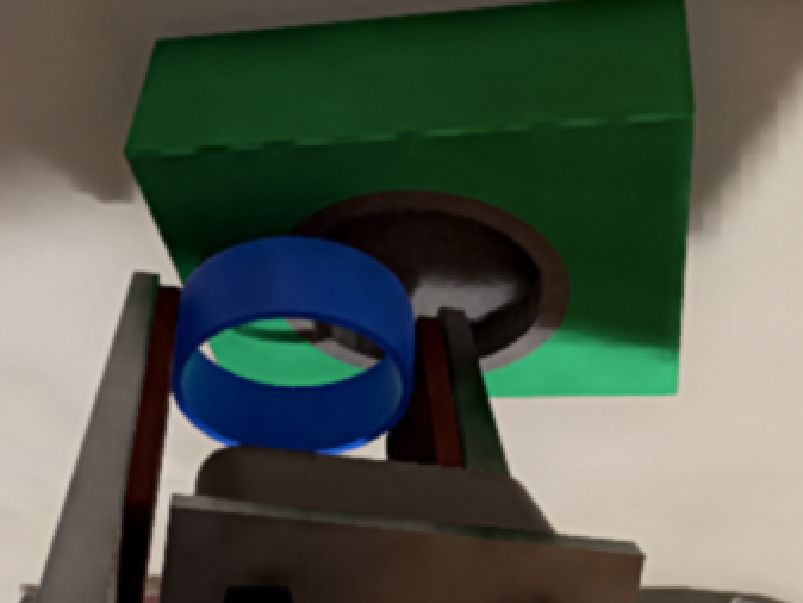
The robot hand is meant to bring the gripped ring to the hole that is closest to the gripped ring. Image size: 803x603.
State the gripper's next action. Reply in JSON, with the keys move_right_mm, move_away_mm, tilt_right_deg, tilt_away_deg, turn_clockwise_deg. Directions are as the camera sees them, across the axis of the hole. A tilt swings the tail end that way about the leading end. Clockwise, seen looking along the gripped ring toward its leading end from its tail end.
{"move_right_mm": 16.6, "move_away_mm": 1.2, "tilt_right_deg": -6, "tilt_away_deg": 4, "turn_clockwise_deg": 0}
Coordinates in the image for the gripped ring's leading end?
[293, 320]
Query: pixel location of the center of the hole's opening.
[417, 293]
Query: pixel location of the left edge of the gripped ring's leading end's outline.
[173, 314]
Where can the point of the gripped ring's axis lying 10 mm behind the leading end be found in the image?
[291, 377]
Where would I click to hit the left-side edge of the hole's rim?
[293, 279]
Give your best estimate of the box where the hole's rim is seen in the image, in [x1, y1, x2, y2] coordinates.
[294, 208, 544, 366]
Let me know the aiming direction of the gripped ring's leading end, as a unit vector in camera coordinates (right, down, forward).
[0.04, -0.77, 0.63]
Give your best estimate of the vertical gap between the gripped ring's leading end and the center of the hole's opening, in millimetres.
8.2
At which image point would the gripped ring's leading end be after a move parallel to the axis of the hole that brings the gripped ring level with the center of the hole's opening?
[301, 274]
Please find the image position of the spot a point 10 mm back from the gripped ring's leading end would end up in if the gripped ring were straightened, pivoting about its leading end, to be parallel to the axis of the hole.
[284, 379]
